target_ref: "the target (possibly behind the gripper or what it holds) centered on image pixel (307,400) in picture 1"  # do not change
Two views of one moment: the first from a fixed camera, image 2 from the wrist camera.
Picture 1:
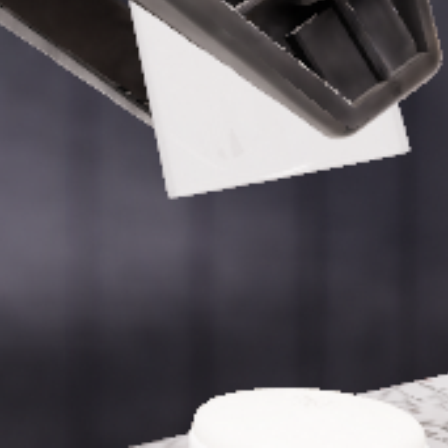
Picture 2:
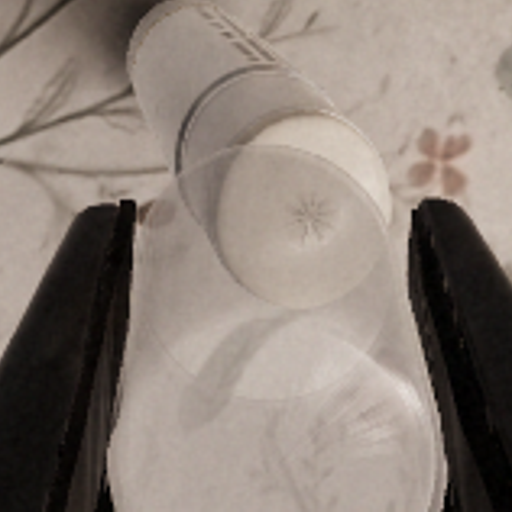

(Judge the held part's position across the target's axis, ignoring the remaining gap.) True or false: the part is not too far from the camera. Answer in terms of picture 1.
False
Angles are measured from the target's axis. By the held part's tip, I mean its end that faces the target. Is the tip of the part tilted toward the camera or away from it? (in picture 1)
toward
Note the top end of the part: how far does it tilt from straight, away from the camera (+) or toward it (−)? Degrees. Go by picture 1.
8°
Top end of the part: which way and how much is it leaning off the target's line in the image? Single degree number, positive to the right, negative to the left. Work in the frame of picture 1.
-13°
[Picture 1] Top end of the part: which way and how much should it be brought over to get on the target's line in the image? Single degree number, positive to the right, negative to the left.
13°
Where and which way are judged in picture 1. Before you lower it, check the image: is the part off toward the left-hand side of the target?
Yes
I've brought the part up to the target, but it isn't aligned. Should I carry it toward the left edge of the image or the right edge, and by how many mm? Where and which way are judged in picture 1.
The right edge, 1.9 mm
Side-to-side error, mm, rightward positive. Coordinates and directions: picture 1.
-1.9 mm
